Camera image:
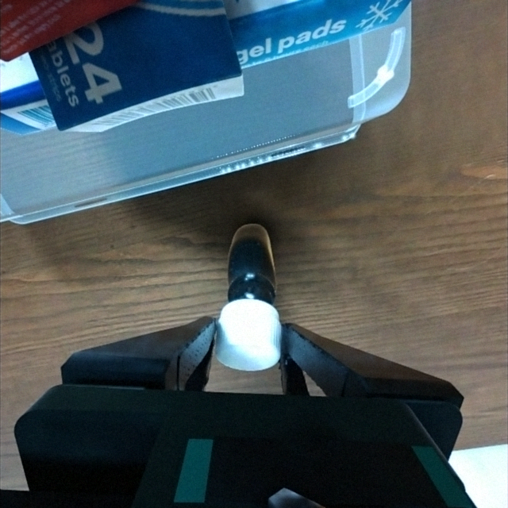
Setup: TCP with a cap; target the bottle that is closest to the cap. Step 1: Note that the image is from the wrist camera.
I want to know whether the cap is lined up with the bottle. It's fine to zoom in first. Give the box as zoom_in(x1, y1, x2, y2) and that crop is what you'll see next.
zoom_in(200, 230, 350, 380)
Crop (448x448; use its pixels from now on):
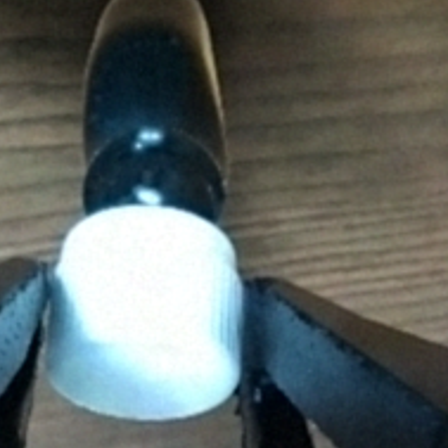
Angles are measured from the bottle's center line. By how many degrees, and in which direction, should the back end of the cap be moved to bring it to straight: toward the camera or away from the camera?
23°, toward the camera
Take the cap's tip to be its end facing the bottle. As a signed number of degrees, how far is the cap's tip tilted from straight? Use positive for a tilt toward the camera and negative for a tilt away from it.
+23°
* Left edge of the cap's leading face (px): (62, 252)
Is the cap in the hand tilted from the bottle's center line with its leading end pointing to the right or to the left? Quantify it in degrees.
0 deg
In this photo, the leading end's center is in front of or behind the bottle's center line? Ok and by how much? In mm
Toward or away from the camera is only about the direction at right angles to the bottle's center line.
In front, 4.9 mm
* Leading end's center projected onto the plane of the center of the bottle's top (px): (151, 214)
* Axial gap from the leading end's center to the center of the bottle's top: 14.0 mm
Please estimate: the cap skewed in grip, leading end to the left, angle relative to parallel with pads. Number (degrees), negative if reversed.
-1
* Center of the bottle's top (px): (151, 237)
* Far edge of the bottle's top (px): (148, 291)
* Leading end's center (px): (148, 257)
